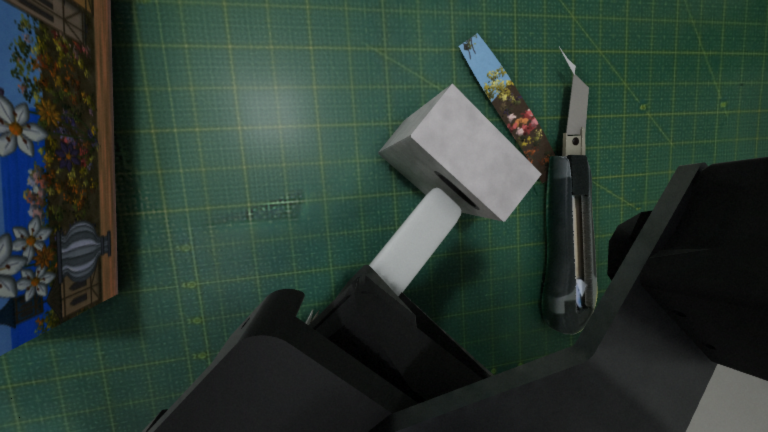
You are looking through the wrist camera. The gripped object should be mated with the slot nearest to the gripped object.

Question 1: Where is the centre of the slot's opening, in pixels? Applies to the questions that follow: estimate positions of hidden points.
[457, 190]
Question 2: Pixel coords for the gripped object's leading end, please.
[450, 197]
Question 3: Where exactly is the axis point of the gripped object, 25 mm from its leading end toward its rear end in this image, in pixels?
[422, 232]
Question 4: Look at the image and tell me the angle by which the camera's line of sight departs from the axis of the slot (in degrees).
75.5
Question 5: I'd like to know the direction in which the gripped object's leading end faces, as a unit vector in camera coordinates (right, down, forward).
[0.63, -0.77, 0.12]
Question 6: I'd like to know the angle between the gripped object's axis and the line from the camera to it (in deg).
72.8
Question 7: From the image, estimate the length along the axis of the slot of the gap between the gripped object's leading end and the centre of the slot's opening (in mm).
4
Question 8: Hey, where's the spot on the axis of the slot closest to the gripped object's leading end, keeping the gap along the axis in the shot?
[453, 196]
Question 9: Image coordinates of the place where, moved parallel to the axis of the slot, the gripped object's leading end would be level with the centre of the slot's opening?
[454, 192]
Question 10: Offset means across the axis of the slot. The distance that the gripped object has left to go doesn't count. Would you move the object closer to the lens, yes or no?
Yes
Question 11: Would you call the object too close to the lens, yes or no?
No
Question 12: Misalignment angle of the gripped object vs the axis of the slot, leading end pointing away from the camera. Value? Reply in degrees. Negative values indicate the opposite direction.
4.5
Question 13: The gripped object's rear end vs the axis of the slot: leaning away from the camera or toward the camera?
toward
